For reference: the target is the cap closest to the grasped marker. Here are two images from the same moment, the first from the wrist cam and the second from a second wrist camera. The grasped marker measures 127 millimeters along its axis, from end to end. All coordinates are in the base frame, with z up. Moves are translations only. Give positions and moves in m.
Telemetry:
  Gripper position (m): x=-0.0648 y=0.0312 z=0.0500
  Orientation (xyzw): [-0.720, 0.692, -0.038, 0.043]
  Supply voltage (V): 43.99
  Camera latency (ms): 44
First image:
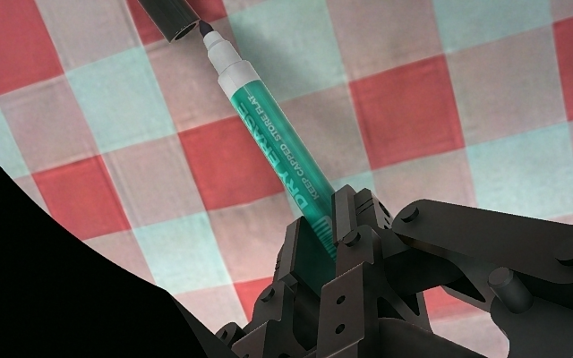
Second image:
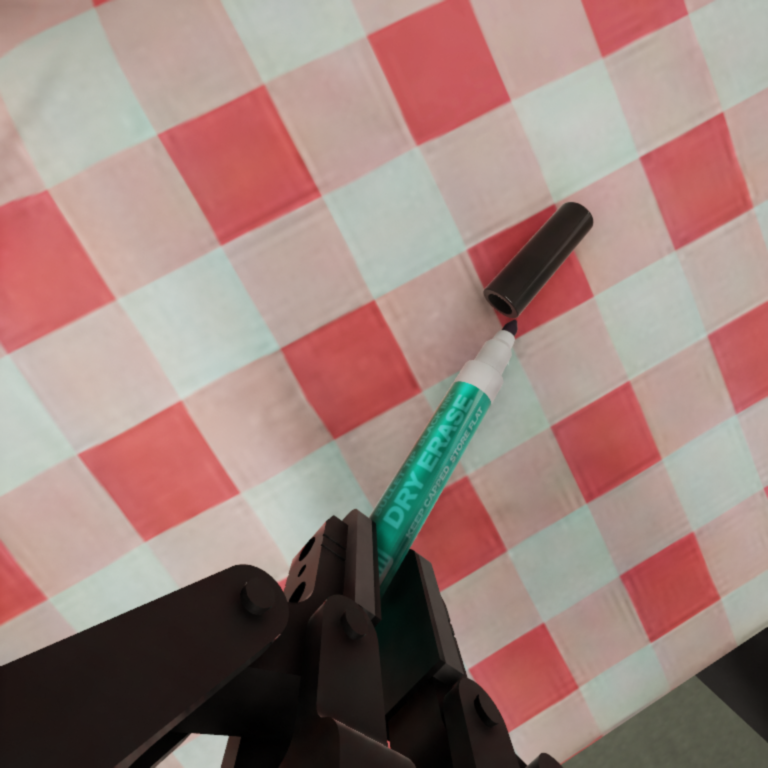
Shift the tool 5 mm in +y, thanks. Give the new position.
x=-0.0648 y=0.0362 z=0.0500
